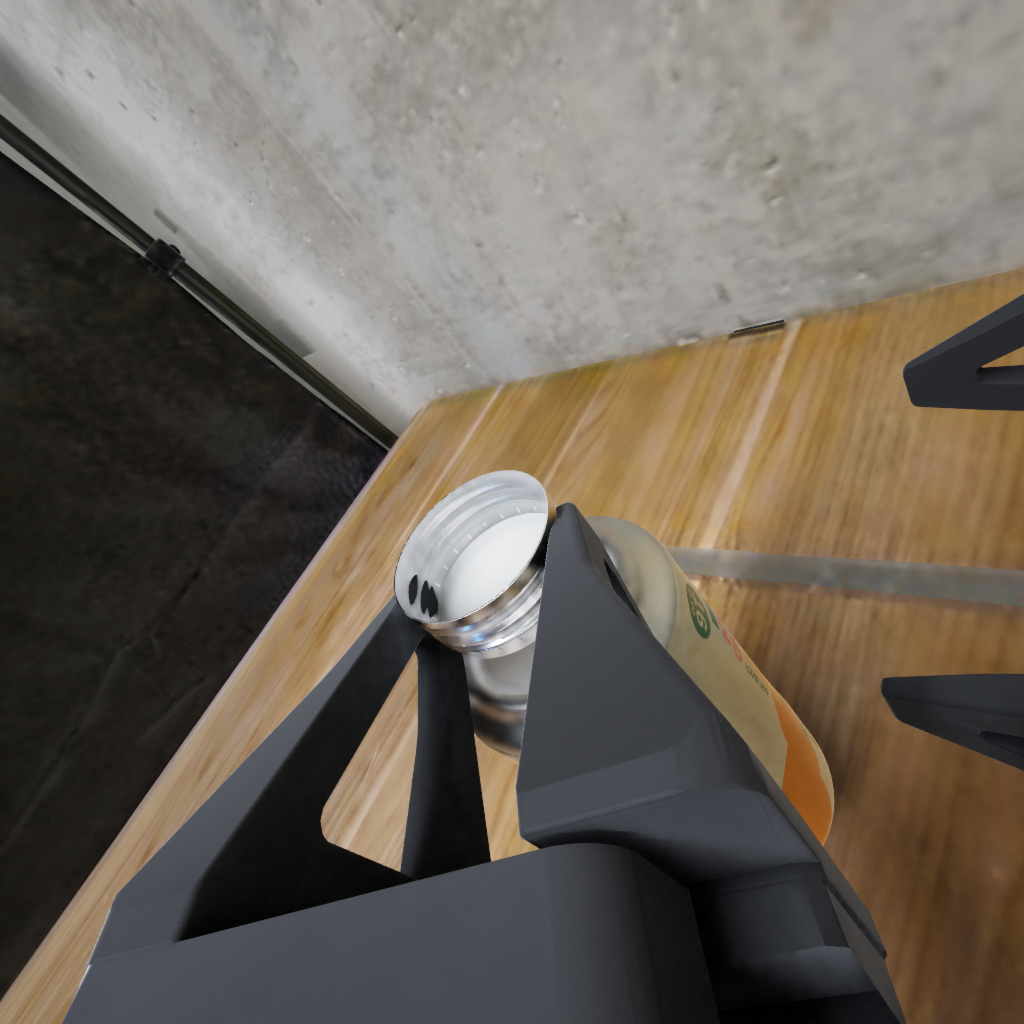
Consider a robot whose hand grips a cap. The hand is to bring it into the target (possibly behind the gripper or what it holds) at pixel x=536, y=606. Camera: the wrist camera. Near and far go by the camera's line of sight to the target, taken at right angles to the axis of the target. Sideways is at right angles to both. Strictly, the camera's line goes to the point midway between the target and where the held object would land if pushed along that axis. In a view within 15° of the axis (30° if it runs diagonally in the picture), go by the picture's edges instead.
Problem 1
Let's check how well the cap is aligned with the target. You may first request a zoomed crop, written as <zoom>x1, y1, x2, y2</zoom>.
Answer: <zoom>350, 440, 710, 800</zoom>
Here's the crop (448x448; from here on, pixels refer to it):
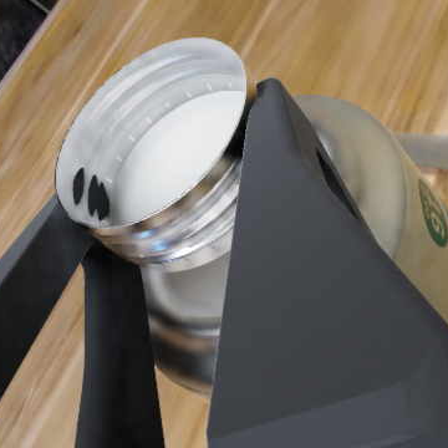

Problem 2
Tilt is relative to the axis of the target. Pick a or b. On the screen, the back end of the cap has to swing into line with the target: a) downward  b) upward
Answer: a

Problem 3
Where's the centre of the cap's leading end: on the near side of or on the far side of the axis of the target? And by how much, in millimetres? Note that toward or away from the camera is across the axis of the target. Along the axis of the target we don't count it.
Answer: 4.0 mm to the near side

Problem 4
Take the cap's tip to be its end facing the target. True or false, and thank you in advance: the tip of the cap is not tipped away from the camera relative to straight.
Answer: False
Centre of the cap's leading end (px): (199, 179)
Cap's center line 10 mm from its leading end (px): (168, 148)
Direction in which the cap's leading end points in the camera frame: [0.53, 0.61, 0.60]
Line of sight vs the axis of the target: 49°
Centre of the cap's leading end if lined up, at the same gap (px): (189, 169)
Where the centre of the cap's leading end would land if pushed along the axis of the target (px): (241, 216)
